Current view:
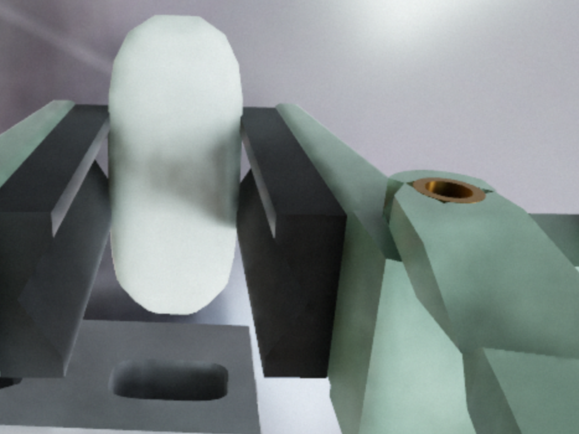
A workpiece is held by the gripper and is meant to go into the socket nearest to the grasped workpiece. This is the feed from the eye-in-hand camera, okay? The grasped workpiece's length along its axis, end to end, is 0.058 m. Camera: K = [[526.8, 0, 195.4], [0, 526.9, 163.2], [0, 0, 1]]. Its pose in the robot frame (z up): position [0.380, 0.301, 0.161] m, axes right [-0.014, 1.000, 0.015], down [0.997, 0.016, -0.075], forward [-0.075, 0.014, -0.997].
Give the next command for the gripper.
Move the workpiece 1.8 mm away from the viewer. Then slide it straight in.
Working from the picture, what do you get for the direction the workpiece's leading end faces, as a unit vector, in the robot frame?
[0.95, -0.01, -0.31]
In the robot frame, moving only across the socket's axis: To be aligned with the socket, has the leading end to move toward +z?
no
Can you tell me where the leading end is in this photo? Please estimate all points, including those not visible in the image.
(172, 309)
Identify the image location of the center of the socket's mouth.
(169, 378)
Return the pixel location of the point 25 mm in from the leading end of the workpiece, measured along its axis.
(174, 192)
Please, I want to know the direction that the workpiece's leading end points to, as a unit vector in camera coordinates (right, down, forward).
[-0.03, 0.97, 0.23]
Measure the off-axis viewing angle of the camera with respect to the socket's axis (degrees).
53
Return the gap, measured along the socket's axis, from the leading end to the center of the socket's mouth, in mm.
17.8
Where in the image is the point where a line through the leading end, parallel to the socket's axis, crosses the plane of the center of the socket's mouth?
(171, 384)
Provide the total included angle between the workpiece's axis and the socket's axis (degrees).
2
